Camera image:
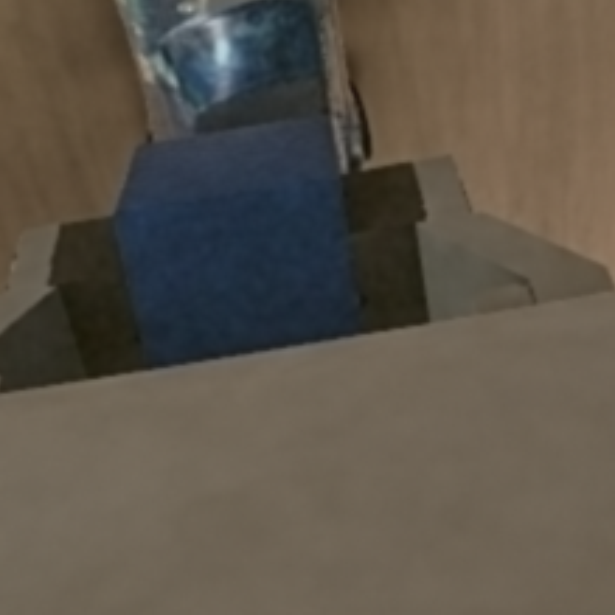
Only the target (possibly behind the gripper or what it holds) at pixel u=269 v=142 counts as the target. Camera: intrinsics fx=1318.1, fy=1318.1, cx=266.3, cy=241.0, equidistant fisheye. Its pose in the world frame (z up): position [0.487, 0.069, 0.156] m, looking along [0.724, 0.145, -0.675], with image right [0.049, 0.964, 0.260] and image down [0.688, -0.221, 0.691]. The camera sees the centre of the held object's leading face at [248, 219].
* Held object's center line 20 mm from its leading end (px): [245, 282]
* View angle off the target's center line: 43.6°
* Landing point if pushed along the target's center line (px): [216, 131]
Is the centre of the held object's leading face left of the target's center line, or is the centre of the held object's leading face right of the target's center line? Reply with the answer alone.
Left
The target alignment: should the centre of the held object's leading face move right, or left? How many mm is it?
Right, 6.3 mm
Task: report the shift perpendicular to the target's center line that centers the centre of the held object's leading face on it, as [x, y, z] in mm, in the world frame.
[4.2, 7.4, 0.0]
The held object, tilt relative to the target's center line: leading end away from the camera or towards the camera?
Away
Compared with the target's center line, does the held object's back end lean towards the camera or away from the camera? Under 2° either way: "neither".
Towards
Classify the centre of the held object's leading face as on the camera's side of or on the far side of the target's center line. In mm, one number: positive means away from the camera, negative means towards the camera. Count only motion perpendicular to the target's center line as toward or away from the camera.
-5.6
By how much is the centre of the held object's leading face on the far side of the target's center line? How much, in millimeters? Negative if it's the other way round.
-5.6
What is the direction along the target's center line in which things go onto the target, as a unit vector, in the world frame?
[0.00, 0.00, -1.00]
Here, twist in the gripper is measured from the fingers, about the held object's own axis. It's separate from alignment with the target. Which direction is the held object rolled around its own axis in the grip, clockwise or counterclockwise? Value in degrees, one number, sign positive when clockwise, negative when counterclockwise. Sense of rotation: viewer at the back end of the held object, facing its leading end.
1.1
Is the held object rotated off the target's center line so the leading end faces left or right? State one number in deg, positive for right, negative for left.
7.4
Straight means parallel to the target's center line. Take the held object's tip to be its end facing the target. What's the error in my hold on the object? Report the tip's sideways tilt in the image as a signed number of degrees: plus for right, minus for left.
7.4°
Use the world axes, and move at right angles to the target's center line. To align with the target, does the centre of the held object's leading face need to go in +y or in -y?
+y
